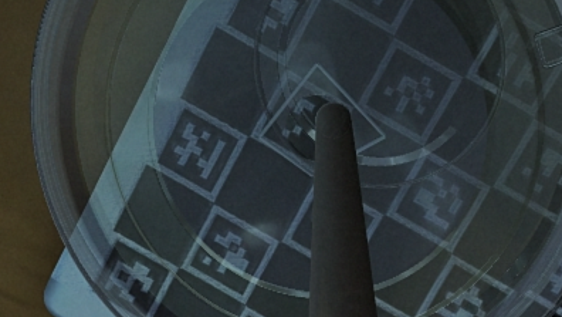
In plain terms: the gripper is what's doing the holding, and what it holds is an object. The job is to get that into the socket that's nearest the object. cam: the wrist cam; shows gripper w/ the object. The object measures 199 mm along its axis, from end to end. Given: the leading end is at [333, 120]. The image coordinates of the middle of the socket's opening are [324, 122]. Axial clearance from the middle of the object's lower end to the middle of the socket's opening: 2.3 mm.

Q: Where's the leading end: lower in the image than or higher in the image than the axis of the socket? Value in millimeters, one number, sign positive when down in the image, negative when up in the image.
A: -1
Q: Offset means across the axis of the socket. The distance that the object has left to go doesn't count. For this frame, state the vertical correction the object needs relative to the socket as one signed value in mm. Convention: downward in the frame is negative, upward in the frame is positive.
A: -1 mm
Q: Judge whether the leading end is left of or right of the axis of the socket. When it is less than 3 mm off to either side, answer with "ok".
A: ok
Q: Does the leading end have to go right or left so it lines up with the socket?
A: left
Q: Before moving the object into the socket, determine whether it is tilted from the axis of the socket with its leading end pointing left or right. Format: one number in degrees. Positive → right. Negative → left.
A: -9
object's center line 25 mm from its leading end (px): [334, 145]
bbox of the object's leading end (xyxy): [315, 102, 352, 138]
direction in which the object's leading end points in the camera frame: [0.00, -0.31, 0.95]
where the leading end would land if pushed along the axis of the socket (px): [335, 118]
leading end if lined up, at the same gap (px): [322, 124]
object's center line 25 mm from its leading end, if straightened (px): [309, 144]
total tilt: 9 degrees
